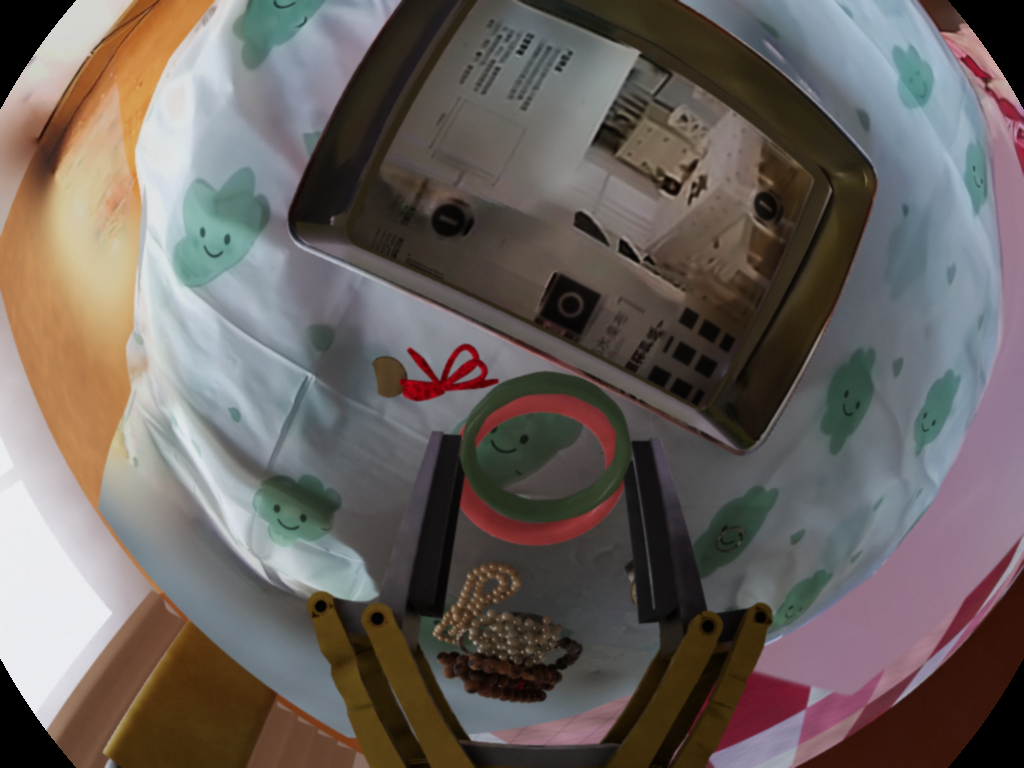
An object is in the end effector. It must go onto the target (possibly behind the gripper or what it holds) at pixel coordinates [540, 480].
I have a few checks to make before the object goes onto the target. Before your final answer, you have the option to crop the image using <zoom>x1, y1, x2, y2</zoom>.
<zoom>410, 70, 880, 540</zoom>
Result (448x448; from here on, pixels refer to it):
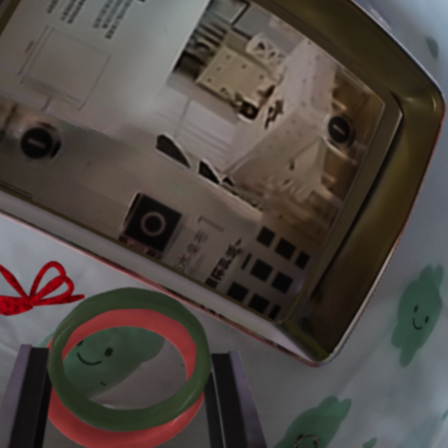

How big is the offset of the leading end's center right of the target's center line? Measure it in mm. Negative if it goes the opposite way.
4.6

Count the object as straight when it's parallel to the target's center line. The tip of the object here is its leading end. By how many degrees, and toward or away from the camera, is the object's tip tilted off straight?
6.6 degrees, toward the camera.

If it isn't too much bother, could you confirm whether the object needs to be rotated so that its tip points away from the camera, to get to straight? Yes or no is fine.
Yes

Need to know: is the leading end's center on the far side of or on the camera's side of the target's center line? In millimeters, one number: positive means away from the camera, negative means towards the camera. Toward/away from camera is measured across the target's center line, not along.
-21.6

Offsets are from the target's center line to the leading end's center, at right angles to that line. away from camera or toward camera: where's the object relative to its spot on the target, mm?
toward camera, 21.6 mm

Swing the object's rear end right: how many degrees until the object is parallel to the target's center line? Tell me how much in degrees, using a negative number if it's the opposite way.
3.3

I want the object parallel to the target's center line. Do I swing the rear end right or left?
right
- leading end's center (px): [129, 357]
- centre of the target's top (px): [123, 391]
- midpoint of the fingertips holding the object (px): [129, 352]
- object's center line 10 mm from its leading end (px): [130, 370]
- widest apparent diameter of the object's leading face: 153 px
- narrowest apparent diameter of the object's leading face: 127 px
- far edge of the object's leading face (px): [137, 414]
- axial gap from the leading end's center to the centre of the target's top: 7.4 mm
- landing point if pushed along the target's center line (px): [128, 350]
